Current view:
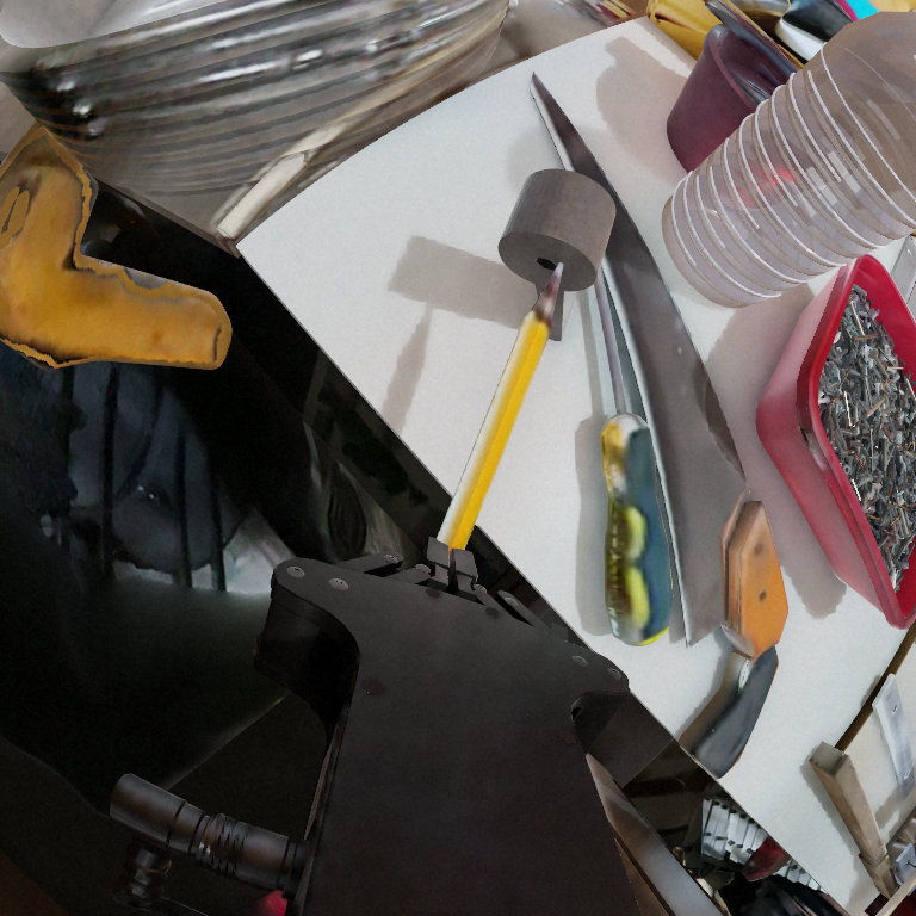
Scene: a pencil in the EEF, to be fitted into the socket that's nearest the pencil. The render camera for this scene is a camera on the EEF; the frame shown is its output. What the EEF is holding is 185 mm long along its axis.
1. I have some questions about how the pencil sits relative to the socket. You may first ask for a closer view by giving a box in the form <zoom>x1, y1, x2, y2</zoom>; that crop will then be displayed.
<zoom>500, 230, 620, 350</zoom>
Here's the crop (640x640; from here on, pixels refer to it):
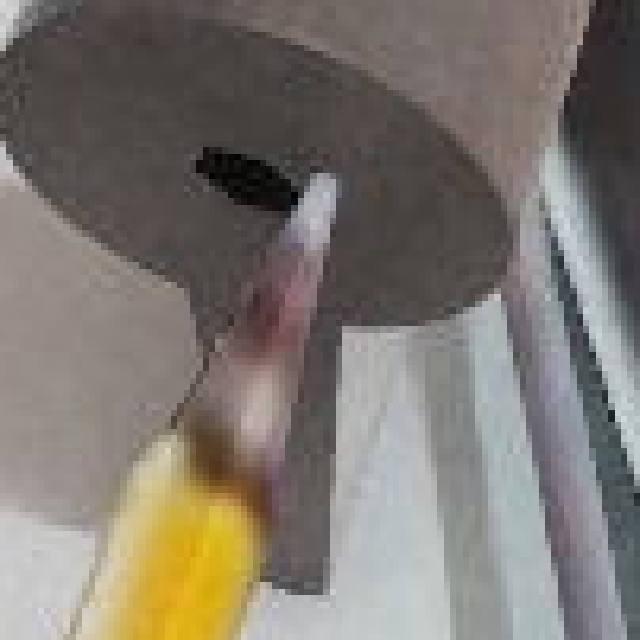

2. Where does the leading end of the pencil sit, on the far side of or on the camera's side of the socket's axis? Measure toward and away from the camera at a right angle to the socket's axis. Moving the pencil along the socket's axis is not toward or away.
Camera's side

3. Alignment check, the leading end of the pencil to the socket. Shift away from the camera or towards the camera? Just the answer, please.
Away

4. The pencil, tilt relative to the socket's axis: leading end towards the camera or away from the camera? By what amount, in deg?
Towards, 6.4 degrees

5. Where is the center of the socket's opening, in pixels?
[249, 181]

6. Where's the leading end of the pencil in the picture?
[326, 178]

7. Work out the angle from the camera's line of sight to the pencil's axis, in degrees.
65.4 degrees

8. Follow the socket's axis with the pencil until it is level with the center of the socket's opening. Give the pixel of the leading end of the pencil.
[329, 168]

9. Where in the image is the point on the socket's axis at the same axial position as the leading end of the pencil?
[246, 191]

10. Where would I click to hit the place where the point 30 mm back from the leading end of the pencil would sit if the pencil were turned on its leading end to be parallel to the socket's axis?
[198, 552]
